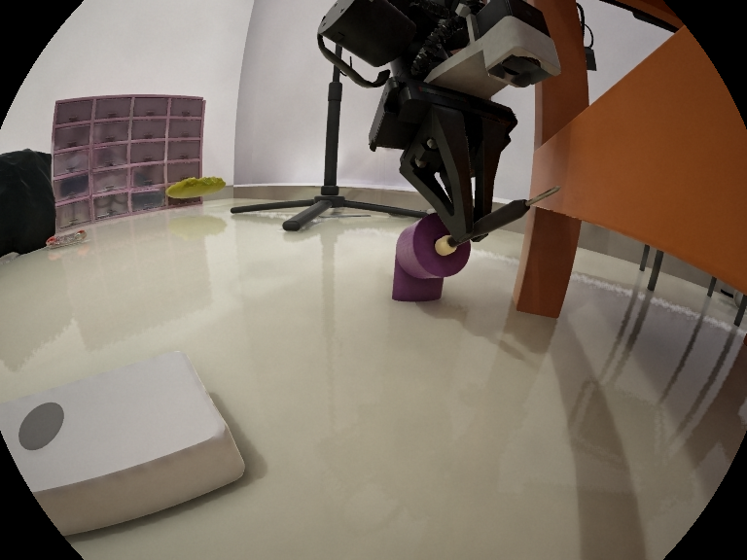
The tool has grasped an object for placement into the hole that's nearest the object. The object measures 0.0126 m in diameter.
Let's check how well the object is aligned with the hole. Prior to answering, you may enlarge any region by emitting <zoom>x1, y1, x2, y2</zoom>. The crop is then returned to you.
<zoom>390, 200, 490, 300</zoom>
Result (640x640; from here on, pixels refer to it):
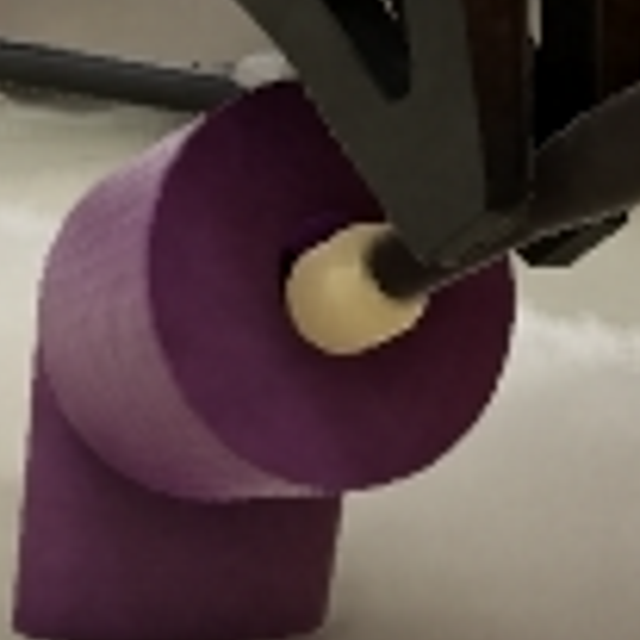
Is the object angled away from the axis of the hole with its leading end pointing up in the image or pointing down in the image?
down
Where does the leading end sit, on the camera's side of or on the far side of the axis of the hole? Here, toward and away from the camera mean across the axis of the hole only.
camera's side
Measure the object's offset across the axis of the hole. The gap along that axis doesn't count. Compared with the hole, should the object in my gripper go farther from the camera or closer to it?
It should go farther from the camera.
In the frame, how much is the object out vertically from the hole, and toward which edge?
2 mm, toward the bottom edge
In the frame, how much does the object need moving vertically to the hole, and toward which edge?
2 mm, toward the top edge
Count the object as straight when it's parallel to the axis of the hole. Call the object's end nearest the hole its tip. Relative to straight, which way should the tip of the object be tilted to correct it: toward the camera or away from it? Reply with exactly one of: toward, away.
away
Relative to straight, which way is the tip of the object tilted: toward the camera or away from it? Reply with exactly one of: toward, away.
toward
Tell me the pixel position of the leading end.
[331, 302]
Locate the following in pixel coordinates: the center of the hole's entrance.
[340, 279]
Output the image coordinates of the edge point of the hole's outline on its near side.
[281, 297]
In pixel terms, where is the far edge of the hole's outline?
[397, 262]
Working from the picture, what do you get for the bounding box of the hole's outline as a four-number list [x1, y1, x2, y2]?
[278, 212, 400, 348]
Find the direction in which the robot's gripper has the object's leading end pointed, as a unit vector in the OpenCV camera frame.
[-0.24, 0.13, 0.96]
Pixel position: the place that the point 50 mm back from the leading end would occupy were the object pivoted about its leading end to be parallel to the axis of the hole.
[571, 232]
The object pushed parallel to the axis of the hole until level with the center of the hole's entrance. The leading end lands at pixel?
[329, 303]
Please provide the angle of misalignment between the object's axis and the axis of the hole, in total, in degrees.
6 deg
